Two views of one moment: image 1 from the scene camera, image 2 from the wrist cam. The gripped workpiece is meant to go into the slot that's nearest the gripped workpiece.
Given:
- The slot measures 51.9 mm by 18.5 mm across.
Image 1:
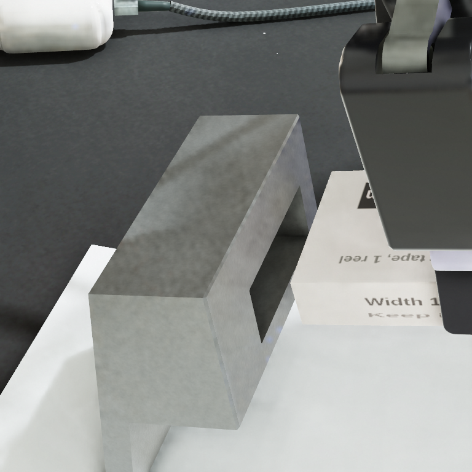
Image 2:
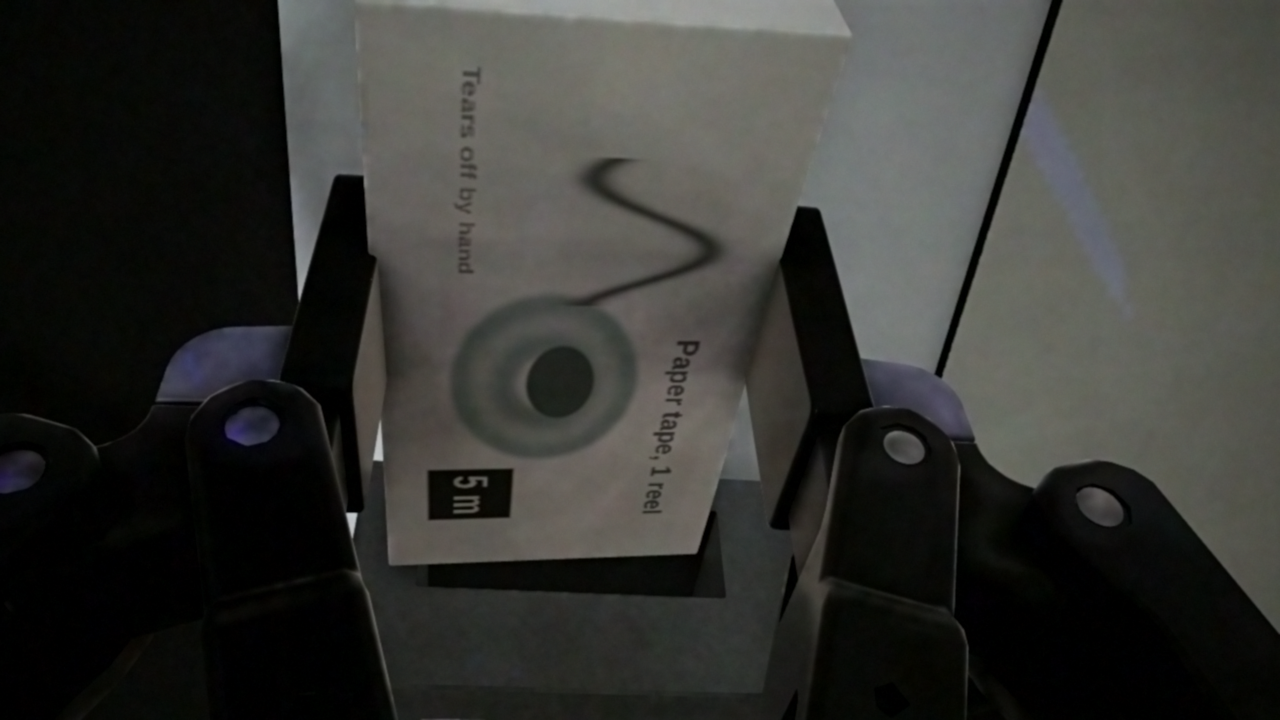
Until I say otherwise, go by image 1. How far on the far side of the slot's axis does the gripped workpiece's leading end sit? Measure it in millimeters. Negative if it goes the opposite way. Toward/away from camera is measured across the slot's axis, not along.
4

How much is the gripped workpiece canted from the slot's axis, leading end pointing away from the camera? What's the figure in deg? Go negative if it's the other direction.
1.0

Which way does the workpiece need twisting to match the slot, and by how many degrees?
Clockwise, 5.7°

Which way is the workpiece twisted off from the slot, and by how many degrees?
Counterclockwise, 5.7°

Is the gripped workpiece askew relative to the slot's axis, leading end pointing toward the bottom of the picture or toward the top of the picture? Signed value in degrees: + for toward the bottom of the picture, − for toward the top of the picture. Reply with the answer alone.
1.2
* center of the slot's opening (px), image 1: [281, 261]
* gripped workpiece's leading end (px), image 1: [316, 245]
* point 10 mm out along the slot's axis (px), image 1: [314, 262]
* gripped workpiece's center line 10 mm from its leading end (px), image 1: [350, 245]
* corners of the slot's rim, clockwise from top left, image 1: [299, 184], [309, 235], [261, 343], [249, 290]
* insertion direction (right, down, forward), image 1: [-0.93, -0.02, 0.35]
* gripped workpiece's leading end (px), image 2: [544, 520]
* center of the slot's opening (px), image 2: [574, 546]
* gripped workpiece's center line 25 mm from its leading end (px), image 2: [556, 420]
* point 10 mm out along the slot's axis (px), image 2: [579, 510]
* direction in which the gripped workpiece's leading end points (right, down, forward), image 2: [-0.14, 0.70, 0.70]
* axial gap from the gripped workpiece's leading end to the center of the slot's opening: 9 mm
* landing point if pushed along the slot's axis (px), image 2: [540, 553]
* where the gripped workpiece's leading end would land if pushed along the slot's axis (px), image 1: [285, 244]

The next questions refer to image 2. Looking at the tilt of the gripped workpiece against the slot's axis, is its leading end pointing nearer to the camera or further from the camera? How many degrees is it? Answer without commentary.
1.5 deg further

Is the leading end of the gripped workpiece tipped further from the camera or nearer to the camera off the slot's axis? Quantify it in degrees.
1.5 deg further
